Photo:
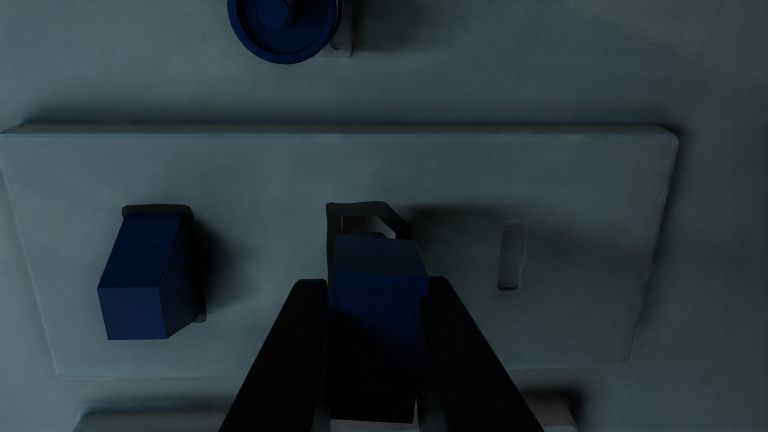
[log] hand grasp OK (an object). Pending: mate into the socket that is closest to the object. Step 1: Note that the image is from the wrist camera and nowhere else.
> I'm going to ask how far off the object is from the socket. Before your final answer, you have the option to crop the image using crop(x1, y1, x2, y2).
crop(210, 102, 540, 432)
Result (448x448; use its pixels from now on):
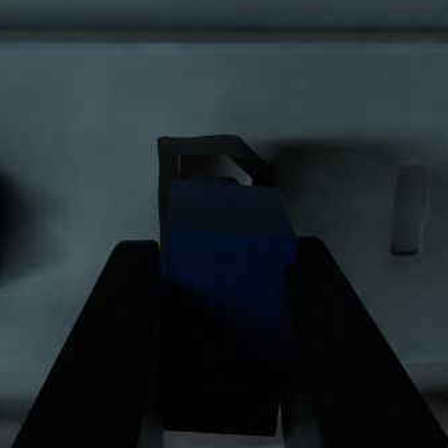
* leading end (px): [214, 237]
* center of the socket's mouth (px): [215, 216]
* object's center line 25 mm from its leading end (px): [218, 331]
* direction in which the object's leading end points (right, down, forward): [-0.05, -0.26, 0.97]
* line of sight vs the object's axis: 21°
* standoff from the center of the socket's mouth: 6.4 mm
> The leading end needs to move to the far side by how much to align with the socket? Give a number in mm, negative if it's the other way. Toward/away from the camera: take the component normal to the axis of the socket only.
0.3
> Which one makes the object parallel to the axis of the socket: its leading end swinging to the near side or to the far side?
near side
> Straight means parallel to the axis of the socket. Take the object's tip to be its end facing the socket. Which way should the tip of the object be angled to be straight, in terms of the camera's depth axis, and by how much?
Toward the camera, 8°
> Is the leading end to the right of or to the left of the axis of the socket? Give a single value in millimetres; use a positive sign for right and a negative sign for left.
-0.3
